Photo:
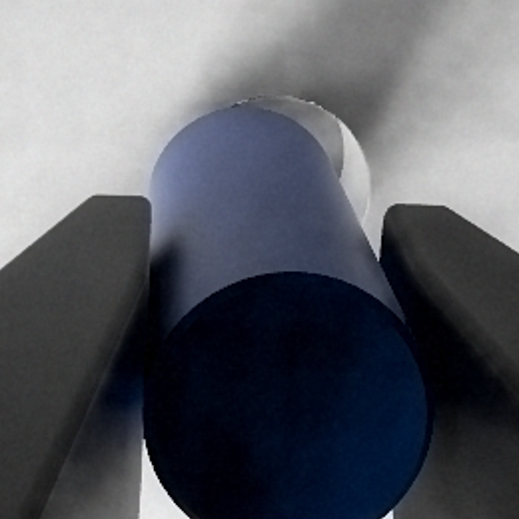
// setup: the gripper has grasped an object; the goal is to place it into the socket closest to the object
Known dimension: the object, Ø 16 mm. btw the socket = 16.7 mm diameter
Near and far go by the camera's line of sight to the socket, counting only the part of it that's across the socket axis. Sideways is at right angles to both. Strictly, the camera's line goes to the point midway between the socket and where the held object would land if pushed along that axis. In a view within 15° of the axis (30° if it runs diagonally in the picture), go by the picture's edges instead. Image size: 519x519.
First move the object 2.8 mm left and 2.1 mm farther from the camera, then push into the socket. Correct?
No. That move goes the wrong way. Move the object 2.8 mm right and 2.1 mm farther from the camera. Then slide it straight in.
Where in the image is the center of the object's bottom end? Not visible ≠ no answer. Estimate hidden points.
[243, 199]
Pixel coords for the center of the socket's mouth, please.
[274, 190]
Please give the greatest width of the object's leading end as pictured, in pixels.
190 px
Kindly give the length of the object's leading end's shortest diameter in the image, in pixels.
184 px
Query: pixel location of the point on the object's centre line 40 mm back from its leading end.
[277, 360]
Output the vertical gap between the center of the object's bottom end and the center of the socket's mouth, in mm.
6.4 mm
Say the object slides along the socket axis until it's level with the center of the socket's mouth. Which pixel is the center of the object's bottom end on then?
[236, 180]
